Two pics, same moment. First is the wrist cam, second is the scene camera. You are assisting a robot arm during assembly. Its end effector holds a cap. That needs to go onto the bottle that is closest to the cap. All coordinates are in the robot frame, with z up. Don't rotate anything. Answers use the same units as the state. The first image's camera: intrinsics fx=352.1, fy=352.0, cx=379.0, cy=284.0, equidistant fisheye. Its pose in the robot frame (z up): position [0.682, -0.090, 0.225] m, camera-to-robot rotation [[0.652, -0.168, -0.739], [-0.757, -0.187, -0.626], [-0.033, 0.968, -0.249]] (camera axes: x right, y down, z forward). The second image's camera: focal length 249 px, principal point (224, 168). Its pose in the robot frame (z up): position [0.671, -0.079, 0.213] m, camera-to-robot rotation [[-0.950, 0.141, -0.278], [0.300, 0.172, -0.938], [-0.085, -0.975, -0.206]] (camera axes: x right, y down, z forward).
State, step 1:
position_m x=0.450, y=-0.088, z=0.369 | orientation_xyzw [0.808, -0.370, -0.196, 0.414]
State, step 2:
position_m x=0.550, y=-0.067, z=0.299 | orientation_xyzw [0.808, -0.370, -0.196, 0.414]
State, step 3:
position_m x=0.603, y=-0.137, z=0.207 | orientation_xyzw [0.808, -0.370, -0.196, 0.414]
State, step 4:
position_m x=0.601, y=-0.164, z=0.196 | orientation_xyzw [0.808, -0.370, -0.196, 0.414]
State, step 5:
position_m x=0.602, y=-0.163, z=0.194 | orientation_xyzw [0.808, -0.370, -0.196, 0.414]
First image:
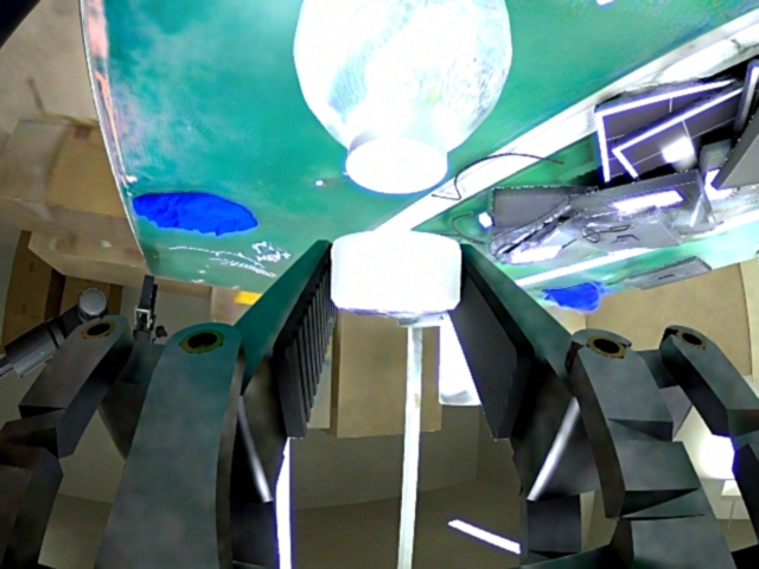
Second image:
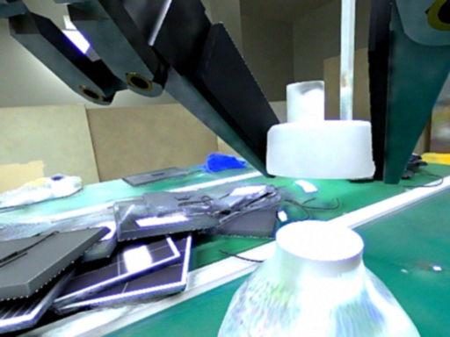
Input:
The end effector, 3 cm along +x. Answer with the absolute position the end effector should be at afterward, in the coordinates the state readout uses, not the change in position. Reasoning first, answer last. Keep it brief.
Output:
Now at x=0.602, y=-0.163, z=0.194
Move by x=0.030, y=0.000, z=0.000
x: 0.602 + 0.030 = 0.632
y: -0.163 + 0.000 = -0.163
z: 0.194 + 0.000 = 0.194
Answer: x=0.632, y=-0.163, z=0.194
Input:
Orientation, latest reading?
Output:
[0.808, -0.370, -0.196, 0.414]
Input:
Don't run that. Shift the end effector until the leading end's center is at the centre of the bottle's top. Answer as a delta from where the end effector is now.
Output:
x=0.002, y=0.002, z=-0.024
